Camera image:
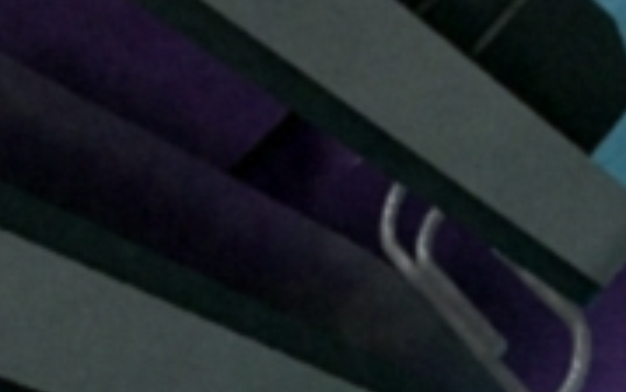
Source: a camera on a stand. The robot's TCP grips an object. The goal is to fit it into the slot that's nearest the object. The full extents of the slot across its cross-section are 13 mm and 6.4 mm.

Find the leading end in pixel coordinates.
(396, 187)
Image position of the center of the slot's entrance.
(301, 160)
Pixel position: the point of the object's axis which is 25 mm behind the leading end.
(549, 347)
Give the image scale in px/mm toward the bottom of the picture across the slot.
13.3
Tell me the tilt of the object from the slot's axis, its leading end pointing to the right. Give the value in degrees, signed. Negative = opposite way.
-7
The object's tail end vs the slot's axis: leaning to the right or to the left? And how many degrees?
Right, 7 degrees
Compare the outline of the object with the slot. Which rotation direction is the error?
Counterclockwise
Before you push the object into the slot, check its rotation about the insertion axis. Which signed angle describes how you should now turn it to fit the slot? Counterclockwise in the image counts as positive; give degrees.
-20°
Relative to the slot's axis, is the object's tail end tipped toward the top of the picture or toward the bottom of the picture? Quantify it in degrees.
Down, 8 degrees
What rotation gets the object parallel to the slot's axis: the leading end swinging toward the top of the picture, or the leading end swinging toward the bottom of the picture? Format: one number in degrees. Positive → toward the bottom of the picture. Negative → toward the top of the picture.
8
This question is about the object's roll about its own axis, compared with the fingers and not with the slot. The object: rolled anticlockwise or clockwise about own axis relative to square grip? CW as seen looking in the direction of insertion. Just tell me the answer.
Anticlockwise
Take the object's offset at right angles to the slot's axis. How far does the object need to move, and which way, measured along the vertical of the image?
3.1 mm toward the top
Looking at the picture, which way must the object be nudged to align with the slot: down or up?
Up
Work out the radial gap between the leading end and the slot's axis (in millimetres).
7.0 mm
